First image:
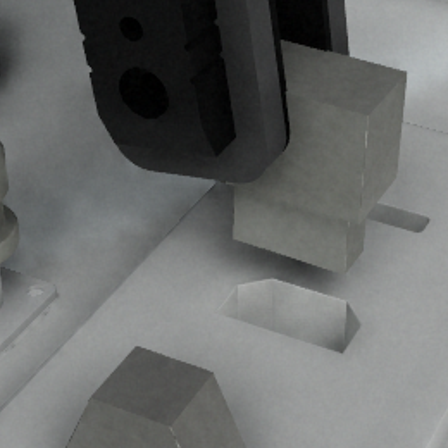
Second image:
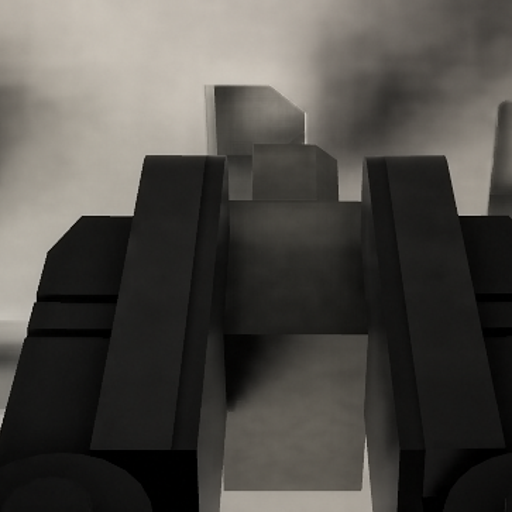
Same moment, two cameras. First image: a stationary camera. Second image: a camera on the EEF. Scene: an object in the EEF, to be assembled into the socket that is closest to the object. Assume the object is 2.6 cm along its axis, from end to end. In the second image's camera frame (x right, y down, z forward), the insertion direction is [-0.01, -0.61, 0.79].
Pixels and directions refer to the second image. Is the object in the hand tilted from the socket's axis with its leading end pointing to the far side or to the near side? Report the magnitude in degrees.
near side, 1 deg
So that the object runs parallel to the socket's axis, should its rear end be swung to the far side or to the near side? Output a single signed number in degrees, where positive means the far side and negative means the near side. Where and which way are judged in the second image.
-1
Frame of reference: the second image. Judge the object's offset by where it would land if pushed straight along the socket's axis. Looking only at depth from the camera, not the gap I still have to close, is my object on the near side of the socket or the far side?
It's on the near side.
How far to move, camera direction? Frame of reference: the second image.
1.1 mm away from the camera.
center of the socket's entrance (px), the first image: [294, 310]
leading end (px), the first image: [301, 240]
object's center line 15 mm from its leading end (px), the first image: [306, 145]
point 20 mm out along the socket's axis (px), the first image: [298, 187]
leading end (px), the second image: [294, 207]
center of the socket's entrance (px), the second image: [257, 156]
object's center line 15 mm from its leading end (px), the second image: [294, 321]
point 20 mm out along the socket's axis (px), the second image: [251, 297]
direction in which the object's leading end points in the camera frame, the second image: [-0.02, -0.62, 0.79]
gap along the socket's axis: 8.8 mm
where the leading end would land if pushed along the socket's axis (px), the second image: [294, 148]
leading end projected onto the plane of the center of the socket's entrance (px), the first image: [299, 292]
